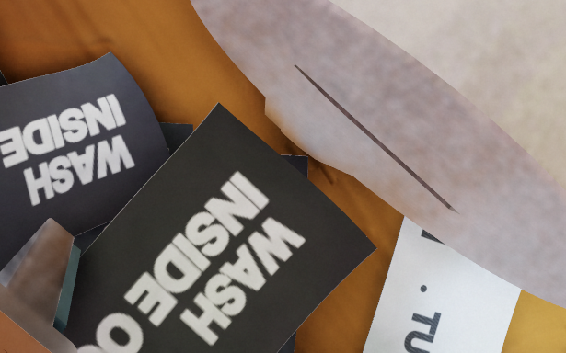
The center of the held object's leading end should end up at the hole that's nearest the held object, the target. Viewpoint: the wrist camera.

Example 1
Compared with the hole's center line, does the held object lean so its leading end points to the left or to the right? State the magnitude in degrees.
Right, 1 deg

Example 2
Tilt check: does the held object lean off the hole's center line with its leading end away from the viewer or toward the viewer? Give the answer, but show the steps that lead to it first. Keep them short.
Leading end at (300, 171)
30 mm back along its center line: (191, 298)
If it were straight, that would be at (192, 301)
The difference has a component of 1.0 px away from the viewer
At about 0.51 px/mm, that's 1.0 / 0.51 = 2.0 mm
Its back end leans asin(2.0 / 30) = 4° that way, so its leading end points toward the viewer
So: Toward

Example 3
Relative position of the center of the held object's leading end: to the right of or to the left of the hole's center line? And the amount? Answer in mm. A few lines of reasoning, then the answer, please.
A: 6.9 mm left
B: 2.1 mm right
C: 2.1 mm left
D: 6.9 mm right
Leading end at (300, 171), hole at (375, 140)
Gap along the axis ≈ 13.1 mm
Pushed straight in, it lands at (344, 118)
Its miss has a component of 37.9 px to the left
Scale that way ≈ 5.48 px/mm
Offset = 37.9 / 5.48 = 6.9 mm
So: A

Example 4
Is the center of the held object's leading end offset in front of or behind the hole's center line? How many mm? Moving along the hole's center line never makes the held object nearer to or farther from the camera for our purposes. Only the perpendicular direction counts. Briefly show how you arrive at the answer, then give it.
Leading end at (300, 171), hole at (375, 140)
Gap along the axis ≈ 13.1 mm
Pushed straight in, it lands at (344, 118)
Its miss has a component of 2.4 px away from the viewer
Scale that way ≈ 1.16 px/mm
Offset = 2.4 / 1.16 = 2.1 mm
So: Behind, 2.1 mm
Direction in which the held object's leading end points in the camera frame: [0.66, -0.74, 0.12]
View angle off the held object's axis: 87 deg
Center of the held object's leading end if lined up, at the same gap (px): (330, 195)
